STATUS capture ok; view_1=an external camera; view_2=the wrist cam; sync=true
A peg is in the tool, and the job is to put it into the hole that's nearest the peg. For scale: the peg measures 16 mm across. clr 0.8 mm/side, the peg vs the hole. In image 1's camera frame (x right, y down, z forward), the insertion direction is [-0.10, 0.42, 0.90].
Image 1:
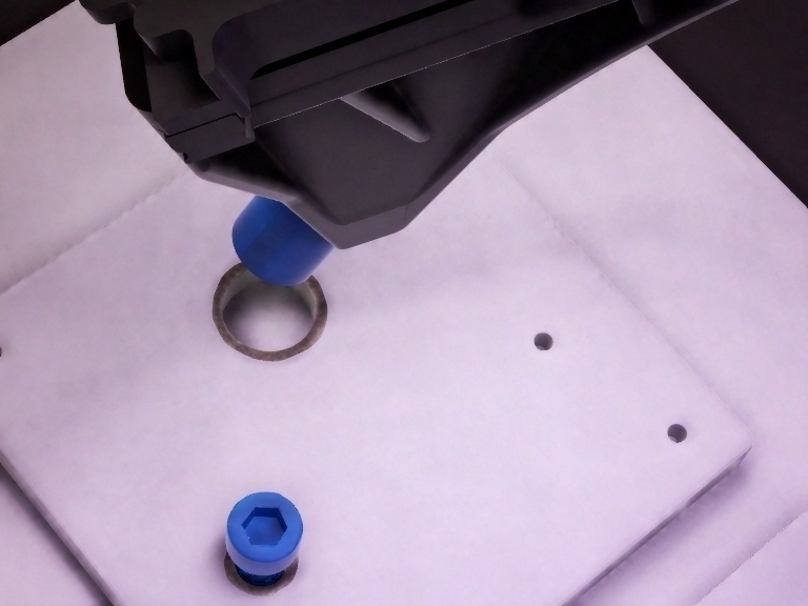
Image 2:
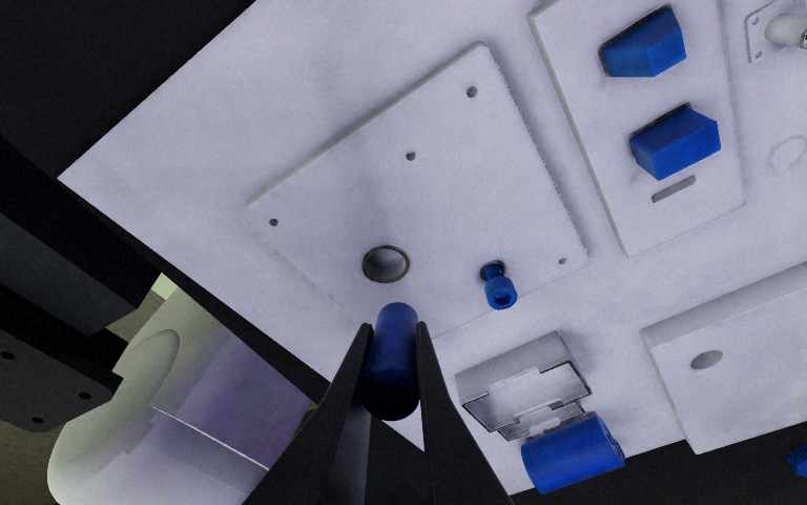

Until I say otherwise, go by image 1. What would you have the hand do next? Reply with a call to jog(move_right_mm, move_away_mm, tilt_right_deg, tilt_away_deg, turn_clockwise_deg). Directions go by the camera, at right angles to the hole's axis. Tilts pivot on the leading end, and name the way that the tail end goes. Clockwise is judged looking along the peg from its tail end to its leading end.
jog(0.3, 3.9, -22, -10, 0)
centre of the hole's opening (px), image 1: (269, 308)
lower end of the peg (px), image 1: (273, 247)
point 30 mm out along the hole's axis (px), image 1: (276, 235)
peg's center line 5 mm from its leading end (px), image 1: (286, 232)
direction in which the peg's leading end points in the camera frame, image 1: [-0.47, 0.49, 0.73]
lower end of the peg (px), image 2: (397, 321)
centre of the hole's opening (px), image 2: (385, 265)
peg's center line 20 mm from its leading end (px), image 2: (395, 345)
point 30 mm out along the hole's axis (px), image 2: (387, 314)
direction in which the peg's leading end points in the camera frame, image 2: [0.03, -0.23, 0.97]
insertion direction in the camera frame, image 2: [-0.06, -0.60, 0.80]
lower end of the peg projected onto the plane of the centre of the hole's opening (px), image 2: (394, 266)
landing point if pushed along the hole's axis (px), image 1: (266, 326)
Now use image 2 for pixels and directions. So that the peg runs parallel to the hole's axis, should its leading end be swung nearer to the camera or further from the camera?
nearer
